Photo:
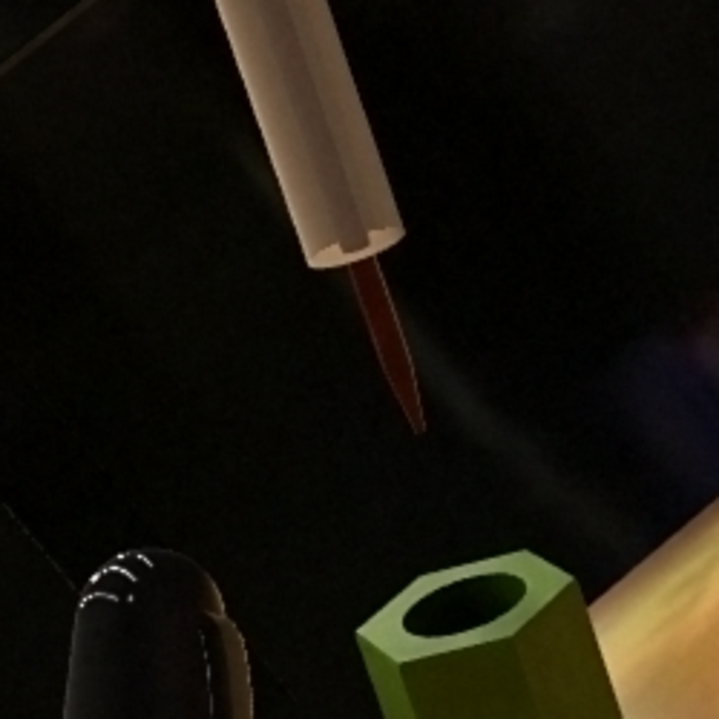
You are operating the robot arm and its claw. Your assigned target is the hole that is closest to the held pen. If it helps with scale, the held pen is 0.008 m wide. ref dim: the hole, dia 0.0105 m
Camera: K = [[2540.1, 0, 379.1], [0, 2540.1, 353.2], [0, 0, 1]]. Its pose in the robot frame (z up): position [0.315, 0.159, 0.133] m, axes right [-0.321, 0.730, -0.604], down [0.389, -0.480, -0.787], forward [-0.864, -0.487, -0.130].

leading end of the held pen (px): (420, 431)
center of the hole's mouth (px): (464, 604)
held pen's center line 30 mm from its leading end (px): (299, 80)
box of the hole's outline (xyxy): [402, 573, 526, 637]
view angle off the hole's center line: 67.1°
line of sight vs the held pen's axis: 72.0°
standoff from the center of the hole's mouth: 14 mm

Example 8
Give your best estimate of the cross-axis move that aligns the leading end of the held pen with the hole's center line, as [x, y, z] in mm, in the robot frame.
[3.4, 0.3, -0.1]

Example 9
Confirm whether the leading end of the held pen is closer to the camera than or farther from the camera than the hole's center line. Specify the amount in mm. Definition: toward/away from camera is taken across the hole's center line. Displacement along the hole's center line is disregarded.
farther, 3 mm

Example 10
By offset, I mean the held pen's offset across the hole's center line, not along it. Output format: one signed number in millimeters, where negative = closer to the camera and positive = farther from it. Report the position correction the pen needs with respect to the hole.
-3

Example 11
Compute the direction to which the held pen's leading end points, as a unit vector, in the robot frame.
[0.01, -0.34, -0.94]

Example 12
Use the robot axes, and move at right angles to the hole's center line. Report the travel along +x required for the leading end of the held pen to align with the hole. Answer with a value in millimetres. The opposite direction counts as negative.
3
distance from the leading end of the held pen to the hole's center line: 3 mm
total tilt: 0.9°
